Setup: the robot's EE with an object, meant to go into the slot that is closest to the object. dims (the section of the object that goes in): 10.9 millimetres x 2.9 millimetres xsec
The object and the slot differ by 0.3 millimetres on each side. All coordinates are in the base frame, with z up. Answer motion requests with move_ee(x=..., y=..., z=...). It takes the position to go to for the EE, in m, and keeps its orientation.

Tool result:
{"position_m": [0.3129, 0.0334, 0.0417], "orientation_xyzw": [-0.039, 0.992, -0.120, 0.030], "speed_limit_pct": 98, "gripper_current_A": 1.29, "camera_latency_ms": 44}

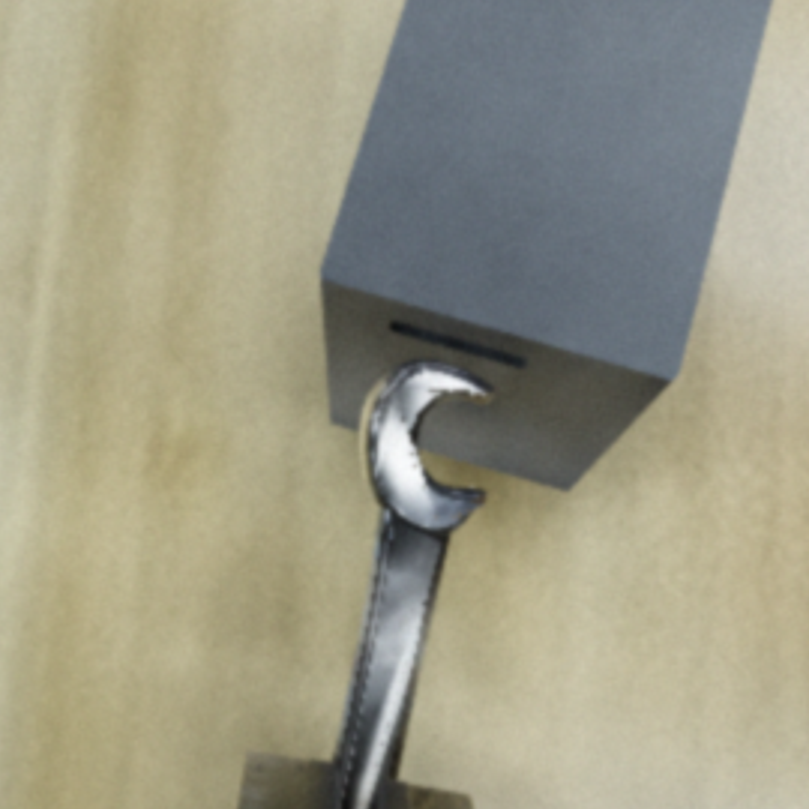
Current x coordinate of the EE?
0.3129 m
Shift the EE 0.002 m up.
move_ee(x=0.3129, y=0.0334, z=0.0437)
